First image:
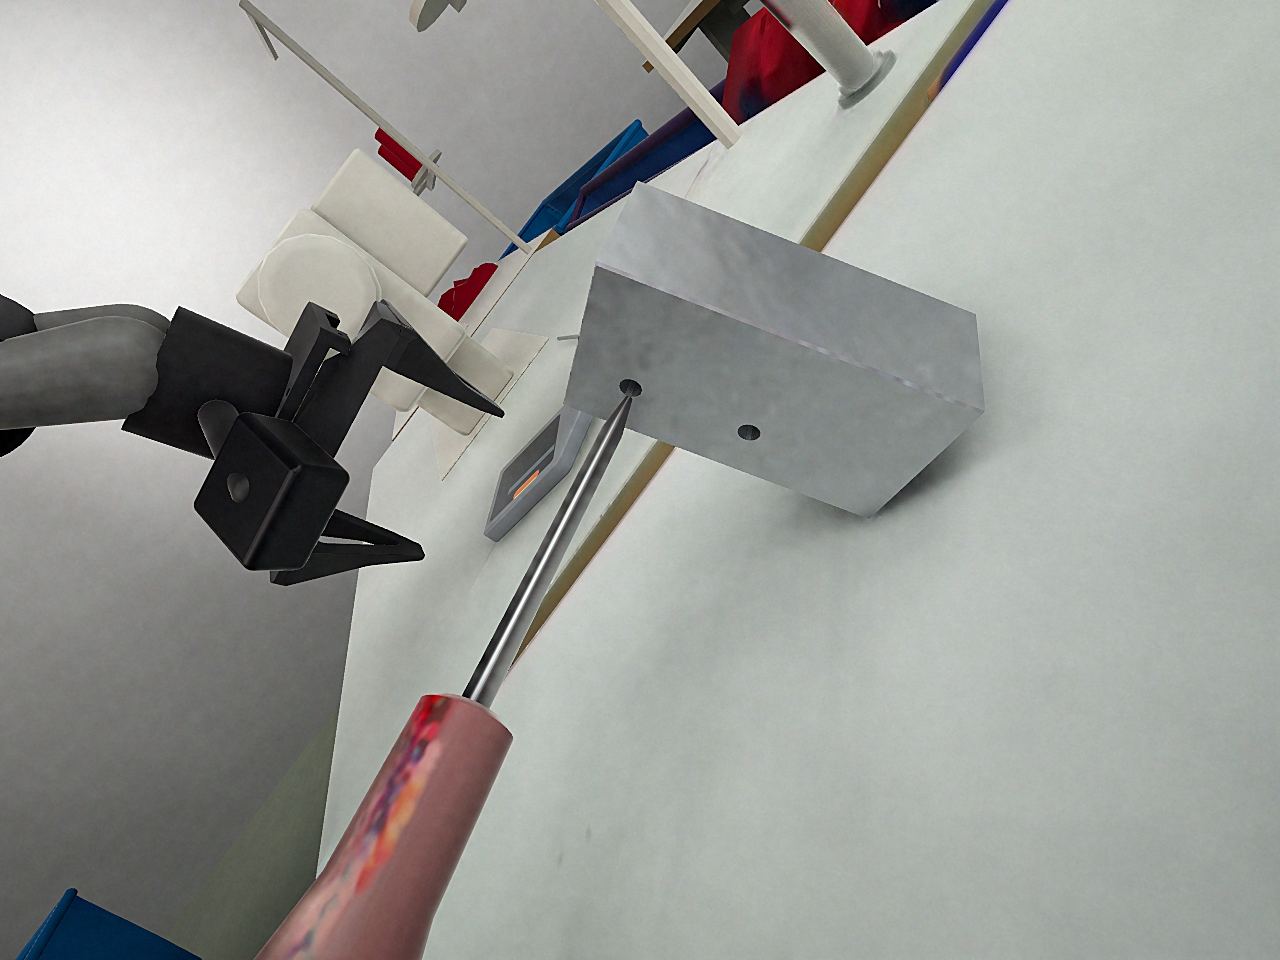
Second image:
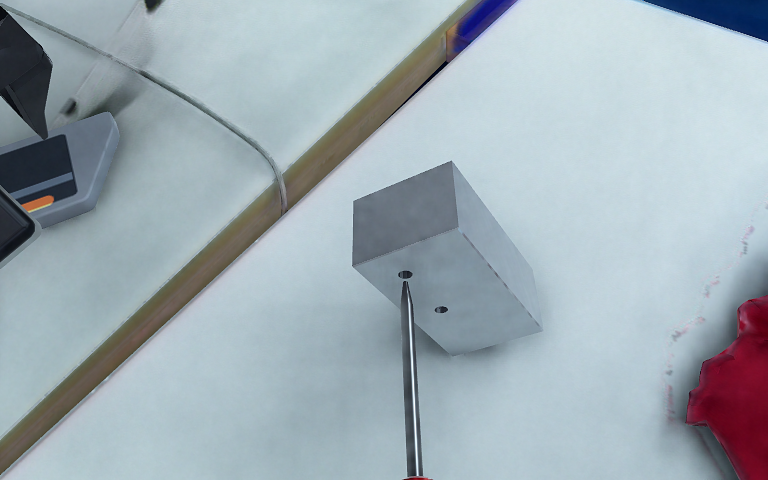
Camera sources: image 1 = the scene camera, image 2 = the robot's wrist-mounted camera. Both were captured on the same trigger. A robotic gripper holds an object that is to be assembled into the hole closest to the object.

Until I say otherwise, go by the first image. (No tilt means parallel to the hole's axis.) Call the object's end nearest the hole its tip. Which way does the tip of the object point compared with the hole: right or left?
Right
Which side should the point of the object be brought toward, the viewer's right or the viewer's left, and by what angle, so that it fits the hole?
The viewer's left, 4.3°
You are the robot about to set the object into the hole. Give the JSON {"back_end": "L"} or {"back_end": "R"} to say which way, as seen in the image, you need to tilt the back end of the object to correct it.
{"back_end": "R"}
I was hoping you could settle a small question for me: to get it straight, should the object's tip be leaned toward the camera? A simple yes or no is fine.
Yes
